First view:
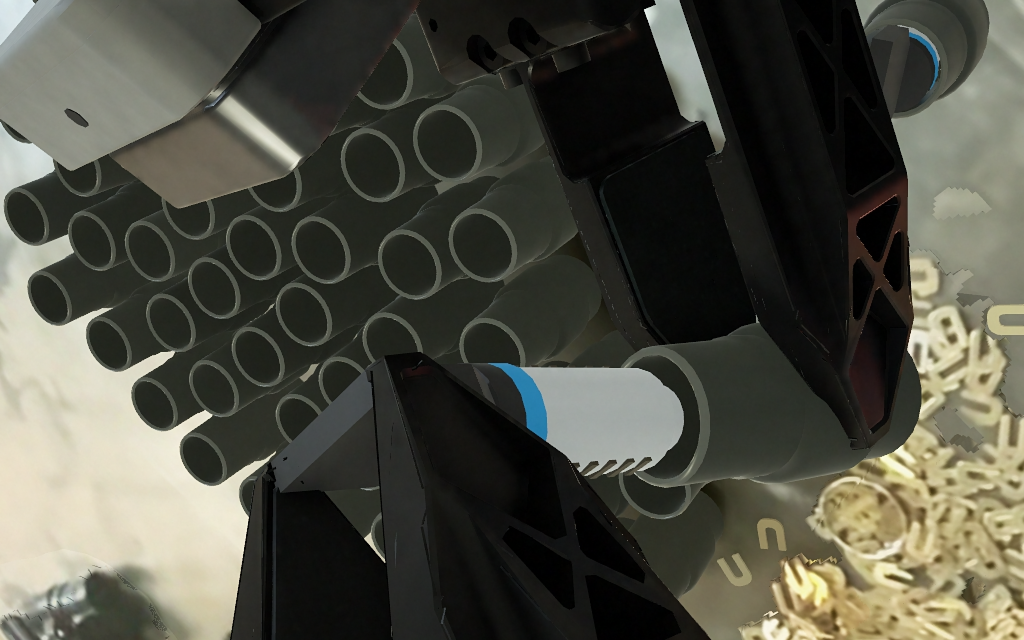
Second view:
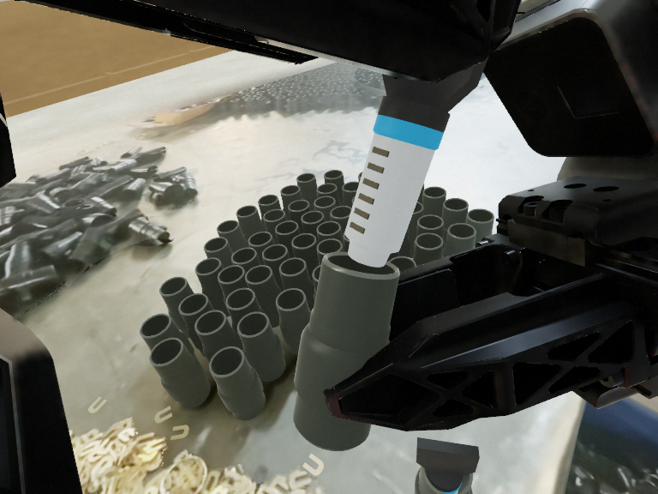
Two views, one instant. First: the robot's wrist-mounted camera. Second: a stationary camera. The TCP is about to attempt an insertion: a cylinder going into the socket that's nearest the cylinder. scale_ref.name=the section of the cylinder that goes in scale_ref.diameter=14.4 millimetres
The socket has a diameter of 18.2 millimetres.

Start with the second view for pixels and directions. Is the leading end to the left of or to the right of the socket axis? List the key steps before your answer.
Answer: Leading end at (366, 258), socket at (361, 262)
Gap along the axis ≈ 2.0 mm
Pushed straight in, it lands at (365, 265)
Its miss has a component of 4.1 px right
Scale that way ≈ 3.81 px/mm
Offset = 4.1 / 3.81 = 1.1 mm
So: right
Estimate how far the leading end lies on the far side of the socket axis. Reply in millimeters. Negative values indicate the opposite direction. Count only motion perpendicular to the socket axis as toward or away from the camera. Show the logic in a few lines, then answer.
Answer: The second view: leading end at (366, 258), socket at (361, 262)
The first view: leading end at (656, 418), socket at (654, 417)
Let g be the gap along the axis, d the offset away from the second view's camera, and s the offset to the right in the second view
s ≈ 1.1 mm
In the second view it looks 1.3 mm out along the axis: 0.97 g + 0.24 d = 1.3
In the first view it looks 0.2 mm across the axis (down is positive): -0.47 d - 0.88 s = 0.2
Solving: g = 2.0 mm, d = -2.5 mm
So: -2.5
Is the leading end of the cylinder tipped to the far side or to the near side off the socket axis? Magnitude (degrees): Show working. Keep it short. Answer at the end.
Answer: If it were straight, the cylinder would be seen about 77° from end-on
It's seen about 71° from end-on
Its rear end leans 77 - 71 = 6° to the near side, so its leading end points to the far side
So: far side, 6°
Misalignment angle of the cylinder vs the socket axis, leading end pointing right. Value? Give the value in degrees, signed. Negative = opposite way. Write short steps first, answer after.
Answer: Leading end at (366, 258)
30 mm back along its center line: (404, 141)
If it were straight, that would be at (388, 138)
The difference has a component of 15.5 px right
At about 4.28 px/mm, that's 15.5 / 4.28 = 3.6 mm
Its rear end leans asin(3.6 / 30) = 7° that way, so its leading end points left
So: -7
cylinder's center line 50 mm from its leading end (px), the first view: (380, 429)
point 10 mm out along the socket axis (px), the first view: (602, 424)
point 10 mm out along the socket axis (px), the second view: (368, 225)
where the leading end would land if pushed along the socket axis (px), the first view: (666, 417)
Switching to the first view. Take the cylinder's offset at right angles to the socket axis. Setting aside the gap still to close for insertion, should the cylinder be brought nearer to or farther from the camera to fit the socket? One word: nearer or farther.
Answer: farther
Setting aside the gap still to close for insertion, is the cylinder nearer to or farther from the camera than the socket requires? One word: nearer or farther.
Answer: nearer
